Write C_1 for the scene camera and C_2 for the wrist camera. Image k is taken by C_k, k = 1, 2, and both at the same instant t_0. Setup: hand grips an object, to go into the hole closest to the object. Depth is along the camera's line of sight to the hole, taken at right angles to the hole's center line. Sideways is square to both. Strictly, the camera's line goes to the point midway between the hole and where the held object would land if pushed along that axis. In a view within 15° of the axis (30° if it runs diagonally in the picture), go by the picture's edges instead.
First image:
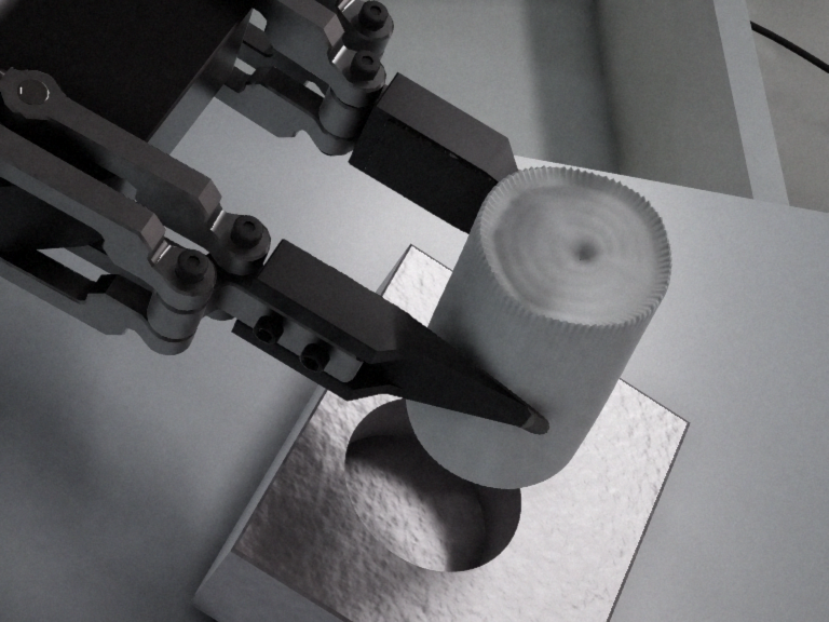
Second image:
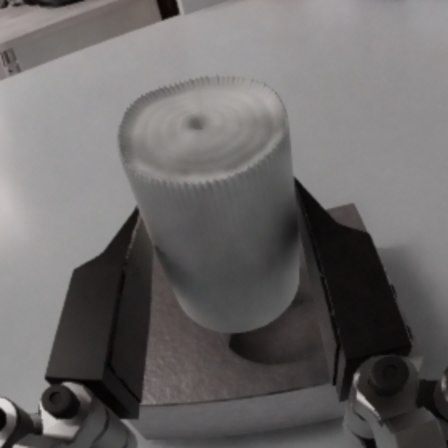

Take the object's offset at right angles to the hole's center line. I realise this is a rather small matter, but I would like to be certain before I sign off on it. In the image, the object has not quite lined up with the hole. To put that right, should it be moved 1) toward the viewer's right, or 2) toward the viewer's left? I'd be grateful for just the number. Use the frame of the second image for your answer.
1
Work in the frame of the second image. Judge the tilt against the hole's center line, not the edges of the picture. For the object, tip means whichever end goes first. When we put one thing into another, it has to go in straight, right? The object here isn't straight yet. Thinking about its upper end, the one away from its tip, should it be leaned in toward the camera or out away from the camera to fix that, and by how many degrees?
Out away from the camera, 10 degrees.
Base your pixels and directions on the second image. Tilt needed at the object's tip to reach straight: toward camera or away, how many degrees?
Toward, 10°
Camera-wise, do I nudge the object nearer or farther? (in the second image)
nearer
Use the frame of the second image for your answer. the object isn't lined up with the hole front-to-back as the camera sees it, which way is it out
back, away from the camera
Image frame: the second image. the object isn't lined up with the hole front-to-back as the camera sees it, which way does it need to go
forward, toward the camera
